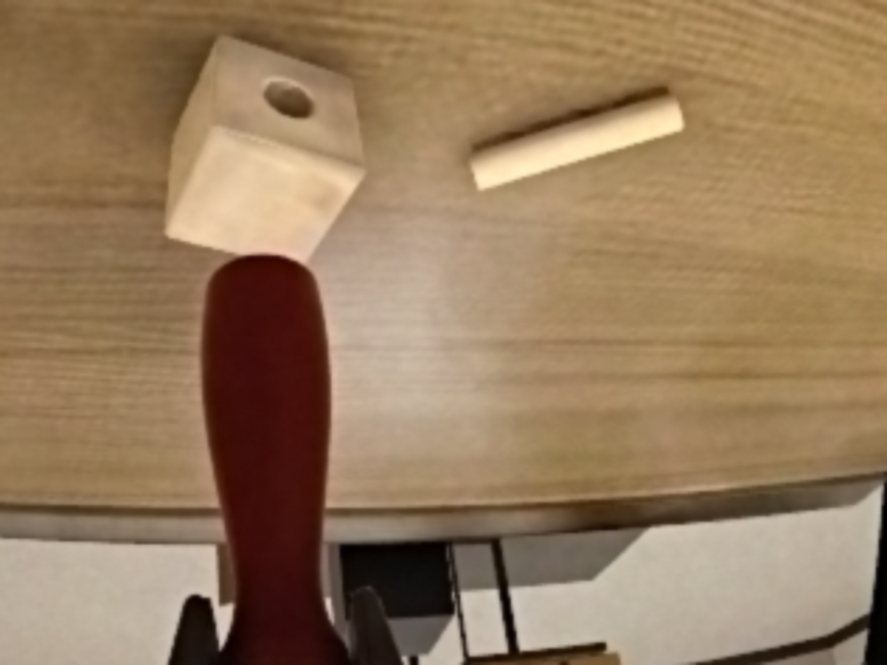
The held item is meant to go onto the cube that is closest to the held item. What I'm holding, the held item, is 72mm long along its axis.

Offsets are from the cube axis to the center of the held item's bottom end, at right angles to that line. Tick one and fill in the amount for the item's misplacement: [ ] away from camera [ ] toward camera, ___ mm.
Toward camera, 8 mm
